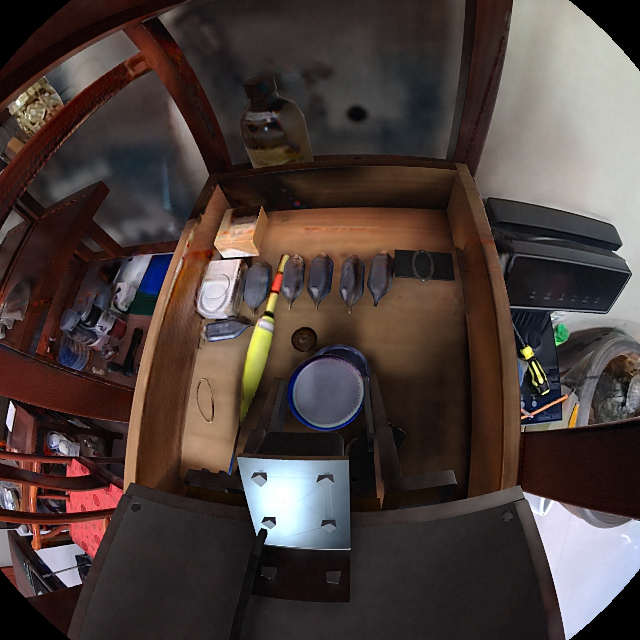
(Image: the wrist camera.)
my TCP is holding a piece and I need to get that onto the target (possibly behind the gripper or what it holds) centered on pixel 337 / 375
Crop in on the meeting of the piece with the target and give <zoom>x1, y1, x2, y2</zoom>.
<zoom>220, 290, 420, 490</zoom>
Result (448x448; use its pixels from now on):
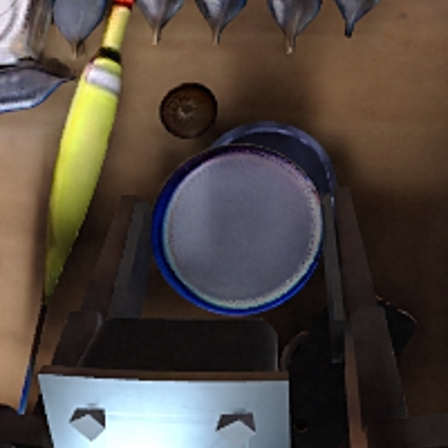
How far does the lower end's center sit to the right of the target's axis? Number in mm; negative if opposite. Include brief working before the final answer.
Lower end at (237, 230), target at (263, 191)
Gap along the axis ≈ 19.6 mm
Pushed straight on, it lands at (246, 238)
Its miss has a component of 18.3 px to the left
Scale that way ≈ 3.32 px/mm
Offset = 18.3 / 3.32 = 5.5 mm
Answer: -5.5
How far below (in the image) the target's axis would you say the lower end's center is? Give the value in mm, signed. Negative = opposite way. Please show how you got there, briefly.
Lower end at (237, 230), target at (263, 191)
Gap along the axis ≈ 19.6 mm
Pushed straight on, it lands at (246, 238)
Its miss has a component of 46.9 px toward the bottom of the picture
Scale that way ≈ 3.26 px/mm
Offset = 46.9 / 3.26 = 14.4 mm
Answer: +14.4
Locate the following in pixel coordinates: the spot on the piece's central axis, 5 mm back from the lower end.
(235, 226)
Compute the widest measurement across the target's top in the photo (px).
147
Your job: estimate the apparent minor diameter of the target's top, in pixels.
142
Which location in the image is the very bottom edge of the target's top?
(264, 264)
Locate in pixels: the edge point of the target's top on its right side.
(338, 187)
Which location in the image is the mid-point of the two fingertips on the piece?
(235, 216)
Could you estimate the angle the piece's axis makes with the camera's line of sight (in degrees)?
13
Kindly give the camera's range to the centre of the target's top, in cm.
19.1 cm
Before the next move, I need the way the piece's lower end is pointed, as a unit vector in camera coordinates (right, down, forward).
[0.11, 0.46, 0.88]
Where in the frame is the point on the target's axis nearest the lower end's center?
(257, 177)
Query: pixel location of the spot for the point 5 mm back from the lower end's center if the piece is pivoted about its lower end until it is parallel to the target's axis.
(235, 227)
